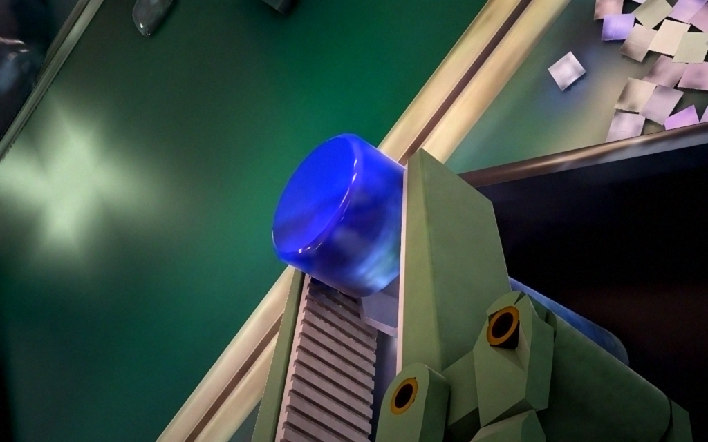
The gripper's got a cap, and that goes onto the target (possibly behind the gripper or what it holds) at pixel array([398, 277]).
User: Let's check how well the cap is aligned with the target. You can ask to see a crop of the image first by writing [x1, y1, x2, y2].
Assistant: [220, 70, 540, 390]
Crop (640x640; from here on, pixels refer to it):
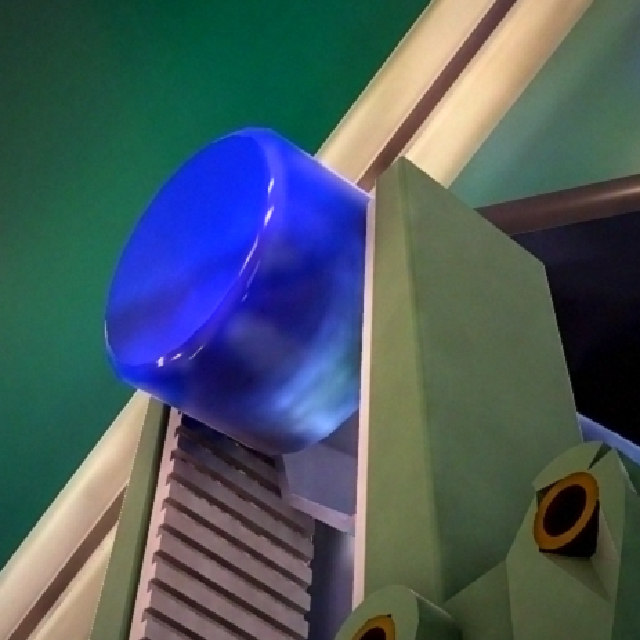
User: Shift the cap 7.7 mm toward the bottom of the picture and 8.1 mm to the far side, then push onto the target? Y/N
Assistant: No. That move goes the wrong way. Swing the cap's tail end 3 deg toward the bottom of the picture and 13 deg to the near side, pivoting on its leading end. Shift the cap 7.7 mm toward the bottom of the picture and 8.1 mm to the near side. Then slide it straight on.
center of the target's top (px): (356, 415)
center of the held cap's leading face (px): (319, 328)
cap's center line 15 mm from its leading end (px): (227, 273)
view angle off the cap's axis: 58 deg
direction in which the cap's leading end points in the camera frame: [0.75, 0.44, 0.49]
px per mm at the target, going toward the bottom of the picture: 8.2
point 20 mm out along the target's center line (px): (248, 365)
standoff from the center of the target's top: 4.1 mm
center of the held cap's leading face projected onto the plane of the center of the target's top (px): (340, 338)
